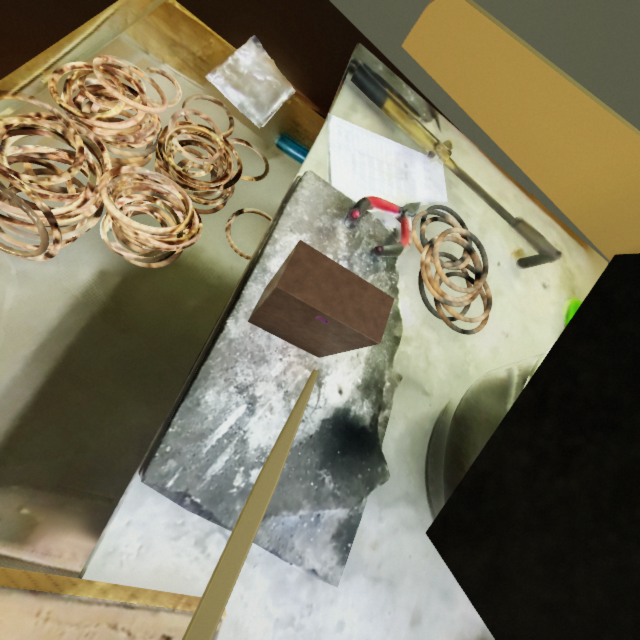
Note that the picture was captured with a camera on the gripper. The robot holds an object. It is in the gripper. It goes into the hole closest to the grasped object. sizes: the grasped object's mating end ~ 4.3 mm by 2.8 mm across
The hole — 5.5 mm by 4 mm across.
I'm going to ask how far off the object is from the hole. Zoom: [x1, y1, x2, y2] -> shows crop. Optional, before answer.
[250, 250, 430, 430]
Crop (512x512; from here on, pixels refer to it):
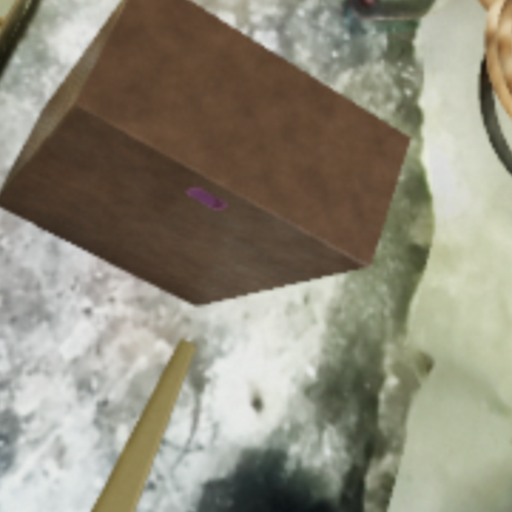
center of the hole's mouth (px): (206, 198)
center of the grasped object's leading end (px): (188, 342)
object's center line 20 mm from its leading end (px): (128, 477)
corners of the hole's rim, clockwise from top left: (187, 193), (197, 187), (226, 204), (216, 209)
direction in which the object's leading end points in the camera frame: [0.39, -0.82, 0.42]
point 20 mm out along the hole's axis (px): (159, 313)
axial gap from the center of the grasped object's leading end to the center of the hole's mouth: 23 mm
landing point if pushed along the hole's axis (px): (243, 202)
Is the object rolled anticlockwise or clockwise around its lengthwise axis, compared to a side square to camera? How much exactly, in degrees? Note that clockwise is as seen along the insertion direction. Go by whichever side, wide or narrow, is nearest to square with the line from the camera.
Can't tell exactly from this view: probably between 40° clockwise and 4° anticlockwise. A closer look or another angle would help.
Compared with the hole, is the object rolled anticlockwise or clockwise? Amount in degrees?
Unclear from this view: probably between 3° clockwise and 41° anticlockwise. A closer look or another angle would help.
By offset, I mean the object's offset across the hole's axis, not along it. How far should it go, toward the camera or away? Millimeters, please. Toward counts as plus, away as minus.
-4 mm
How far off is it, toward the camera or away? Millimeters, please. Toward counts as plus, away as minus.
+4 mm
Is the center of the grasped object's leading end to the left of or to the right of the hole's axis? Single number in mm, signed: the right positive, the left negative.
5
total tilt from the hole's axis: 5°
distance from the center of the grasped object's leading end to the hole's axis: 7 mm
